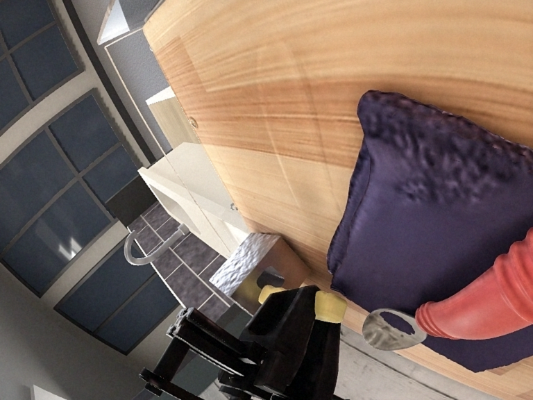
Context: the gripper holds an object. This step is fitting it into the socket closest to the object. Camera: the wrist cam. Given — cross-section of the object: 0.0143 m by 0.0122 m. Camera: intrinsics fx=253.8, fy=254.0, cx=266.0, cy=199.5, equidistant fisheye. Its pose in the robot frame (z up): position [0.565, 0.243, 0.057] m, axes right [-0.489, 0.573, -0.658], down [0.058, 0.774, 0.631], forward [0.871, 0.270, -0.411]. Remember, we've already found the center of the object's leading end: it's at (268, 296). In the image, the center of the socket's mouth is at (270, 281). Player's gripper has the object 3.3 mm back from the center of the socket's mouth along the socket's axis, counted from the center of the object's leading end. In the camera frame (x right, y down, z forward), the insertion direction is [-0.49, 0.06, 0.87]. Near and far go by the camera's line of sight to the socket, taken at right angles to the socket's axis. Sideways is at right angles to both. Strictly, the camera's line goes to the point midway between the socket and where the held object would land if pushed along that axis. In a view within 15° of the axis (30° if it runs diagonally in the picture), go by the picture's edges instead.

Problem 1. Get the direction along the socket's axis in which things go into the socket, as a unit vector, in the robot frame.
[1.00, 0.00, 0.00]

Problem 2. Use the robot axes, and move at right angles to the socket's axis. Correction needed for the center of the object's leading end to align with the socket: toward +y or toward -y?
-y

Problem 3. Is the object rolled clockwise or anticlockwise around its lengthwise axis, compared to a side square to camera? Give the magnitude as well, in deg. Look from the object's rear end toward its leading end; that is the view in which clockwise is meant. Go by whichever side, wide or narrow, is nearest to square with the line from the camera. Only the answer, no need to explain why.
clockwise, 10 degrees

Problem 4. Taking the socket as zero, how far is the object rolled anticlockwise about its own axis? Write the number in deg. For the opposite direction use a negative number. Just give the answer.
15

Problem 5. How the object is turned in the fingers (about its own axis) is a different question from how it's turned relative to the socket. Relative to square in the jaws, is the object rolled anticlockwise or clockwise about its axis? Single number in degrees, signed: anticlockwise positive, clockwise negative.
14

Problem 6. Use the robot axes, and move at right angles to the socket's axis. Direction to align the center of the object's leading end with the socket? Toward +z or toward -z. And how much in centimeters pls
-z, 0.8 cm

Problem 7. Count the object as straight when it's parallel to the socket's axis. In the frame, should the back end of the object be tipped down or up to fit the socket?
down
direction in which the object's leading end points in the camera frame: [-0.54, 0.20, 0.82]
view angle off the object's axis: 34 degrees
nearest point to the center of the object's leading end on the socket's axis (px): (273, 282)
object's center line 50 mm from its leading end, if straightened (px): (326, 325)
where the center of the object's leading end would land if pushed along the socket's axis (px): (265, 295)
